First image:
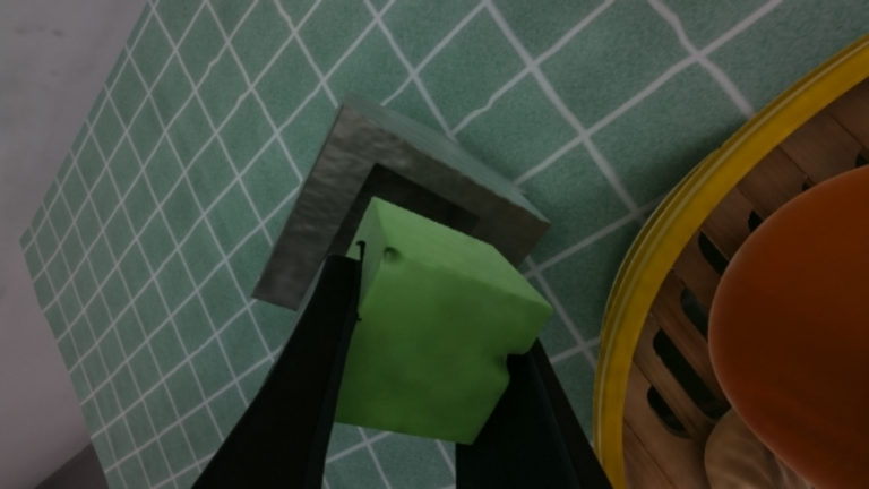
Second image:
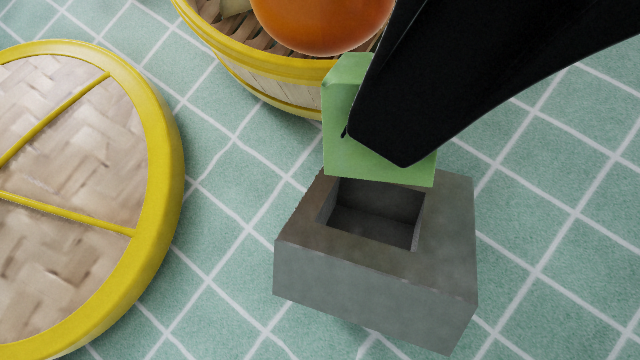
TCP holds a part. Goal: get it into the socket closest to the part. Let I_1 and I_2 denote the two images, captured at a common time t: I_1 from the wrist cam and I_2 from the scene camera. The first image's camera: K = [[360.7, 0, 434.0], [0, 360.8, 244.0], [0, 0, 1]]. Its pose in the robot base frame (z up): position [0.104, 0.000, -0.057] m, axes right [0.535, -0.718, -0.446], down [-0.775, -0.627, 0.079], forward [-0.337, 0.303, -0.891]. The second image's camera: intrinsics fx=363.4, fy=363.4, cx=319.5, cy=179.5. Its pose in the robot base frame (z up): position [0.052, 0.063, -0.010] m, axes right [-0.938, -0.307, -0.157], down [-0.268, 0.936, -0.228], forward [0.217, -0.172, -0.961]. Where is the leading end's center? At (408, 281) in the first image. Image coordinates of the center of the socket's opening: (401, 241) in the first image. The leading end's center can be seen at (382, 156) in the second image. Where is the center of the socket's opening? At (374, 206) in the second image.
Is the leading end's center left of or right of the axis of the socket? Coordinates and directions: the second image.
Left
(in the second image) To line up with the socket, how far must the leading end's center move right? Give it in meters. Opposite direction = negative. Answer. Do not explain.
0.001
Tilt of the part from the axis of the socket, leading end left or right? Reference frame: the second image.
Right
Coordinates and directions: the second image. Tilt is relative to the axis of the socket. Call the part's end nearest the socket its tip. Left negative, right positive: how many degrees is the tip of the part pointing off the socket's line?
9°
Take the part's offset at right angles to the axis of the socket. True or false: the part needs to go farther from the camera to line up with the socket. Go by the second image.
True
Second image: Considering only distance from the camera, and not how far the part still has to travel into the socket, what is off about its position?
It is too close to the camera
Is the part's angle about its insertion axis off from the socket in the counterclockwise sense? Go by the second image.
Yes.
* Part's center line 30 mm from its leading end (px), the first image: (437, 357)
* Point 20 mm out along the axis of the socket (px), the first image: (409, 278)
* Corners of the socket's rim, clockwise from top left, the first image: (375, 161), (482, 218), (421, 304), (318, 265)
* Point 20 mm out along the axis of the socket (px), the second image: (384, 163)
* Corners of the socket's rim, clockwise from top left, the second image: (341, 170), (426, 192), (416, 253), (313, 221)
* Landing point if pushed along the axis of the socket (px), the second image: (370, 207)
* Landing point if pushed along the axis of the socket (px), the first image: (399, 237)
